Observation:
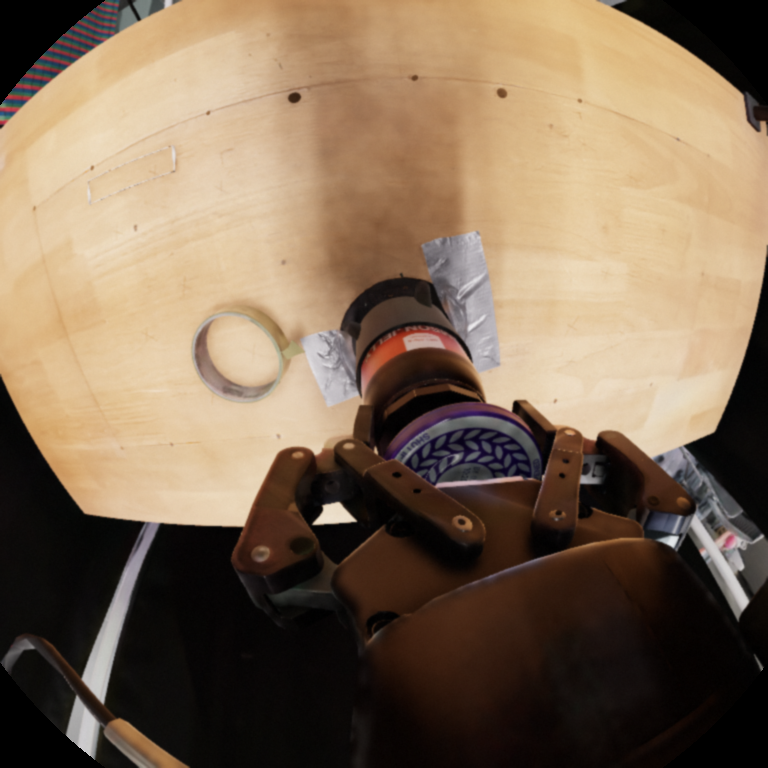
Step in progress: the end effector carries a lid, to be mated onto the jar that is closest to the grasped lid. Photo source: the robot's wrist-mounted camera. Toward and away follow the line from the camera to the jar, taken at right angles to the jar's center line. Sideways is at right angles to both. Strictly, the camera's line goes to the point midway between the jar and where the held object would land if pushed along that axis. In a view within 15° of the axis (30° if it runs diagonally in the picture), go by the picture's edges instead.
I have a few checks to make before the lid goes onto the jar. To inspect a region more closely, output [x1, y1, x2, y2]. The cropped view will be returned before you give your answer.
[340, 290, 660, 610]
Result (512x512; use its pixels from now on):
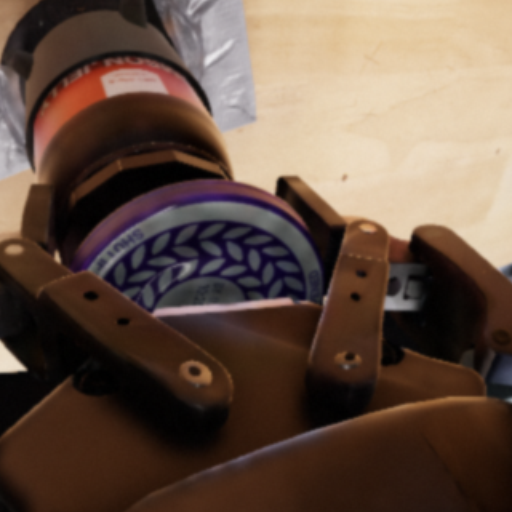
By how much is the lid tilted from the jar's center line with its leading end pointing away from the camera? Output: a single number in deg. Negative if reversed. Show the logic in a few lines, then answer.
If it were straight, the lid would be seen about 49° from end-on
It's seen about 38° from end-on
Its rear end leans 49 - 38 = 11° toward the camera, so its leading end points away from the camera
Answer: 11
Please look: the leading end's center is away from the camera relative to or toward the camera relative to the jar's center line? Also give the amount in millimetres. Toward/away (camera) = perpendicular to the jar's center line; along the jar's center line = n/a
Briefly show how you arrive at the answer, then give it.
Leading end at (194, 301), jar at (155, 246)
Gap along the axis ≈ 31.8 mm
Pushed straight on, it lands at (167, 225)
Its miss has a component of 15.6 px toward the camera
Scale that way ≈ 2.48 px/mm
Offset = 15.6 / 2.48 = 6.3 mm
Answer: toward, 6.3 mm
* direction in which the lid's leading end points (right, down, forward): [0.00, -0.33, 0.95]
